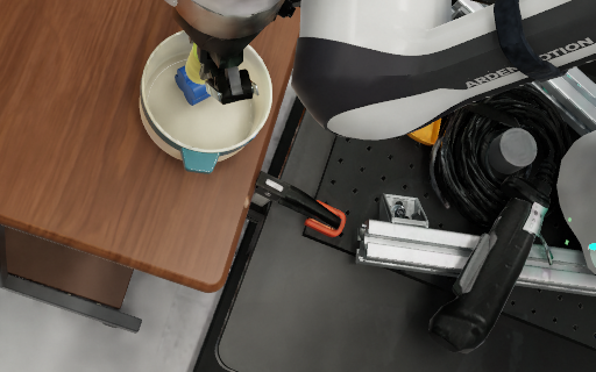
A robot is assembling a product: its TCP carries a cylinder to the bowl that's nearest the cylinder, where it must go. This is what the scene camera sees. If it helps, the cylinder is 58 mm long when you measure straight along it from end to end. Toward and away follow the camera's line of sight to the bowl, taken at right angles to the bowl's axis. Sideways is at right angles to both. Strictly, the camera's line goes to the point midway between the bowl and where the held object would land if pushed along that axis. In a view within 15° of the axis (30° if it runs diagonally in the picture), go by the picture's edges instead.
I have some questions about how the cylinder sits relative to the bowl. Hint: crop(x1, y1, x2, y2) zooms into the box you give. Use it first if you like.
crop(70, 0, 340, 270)
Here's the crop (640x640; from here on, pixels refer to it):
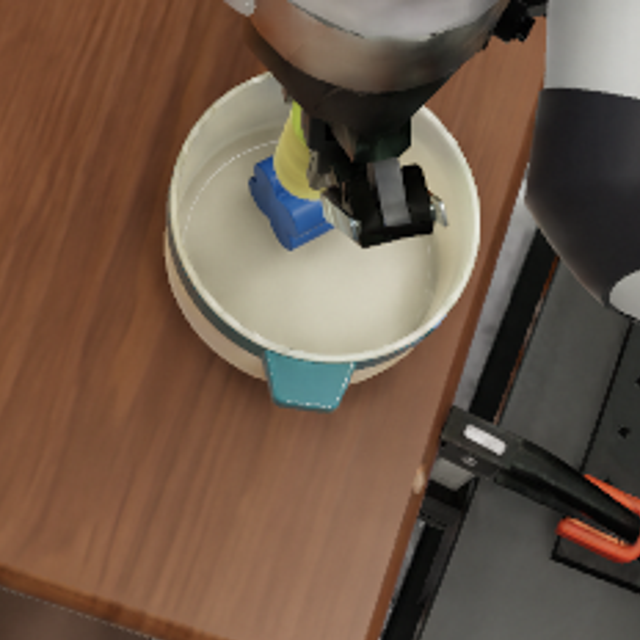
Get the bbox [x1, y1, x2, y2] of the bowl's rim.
[178, 70, 473, 354]
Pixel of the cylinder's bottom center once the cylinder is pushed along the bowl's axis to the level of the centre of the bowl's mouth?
x=305, y=178
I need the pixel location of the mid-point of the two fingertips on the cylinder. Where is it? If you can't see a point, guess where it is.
x=323, y=133
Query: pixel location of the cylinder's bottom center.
x=311, y=164
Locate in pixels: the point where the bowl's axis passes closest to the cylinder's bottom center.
x=334, y=196
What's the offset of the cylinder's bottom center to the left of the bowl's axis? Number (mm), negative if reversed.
13.5
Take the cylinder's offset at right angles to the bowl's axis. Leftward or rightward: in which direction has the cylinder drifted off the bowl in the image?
Leftward
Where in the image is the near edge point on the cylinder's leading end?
x=296, y=196
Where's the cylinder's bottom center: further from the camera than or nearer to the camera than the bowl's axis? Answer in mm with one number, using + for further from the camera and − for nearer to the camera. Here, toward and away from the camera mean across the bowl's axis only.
8.1
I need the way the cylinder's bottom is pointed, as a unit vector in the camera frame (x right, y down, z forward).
[-0.22, 0.20, 0.96]
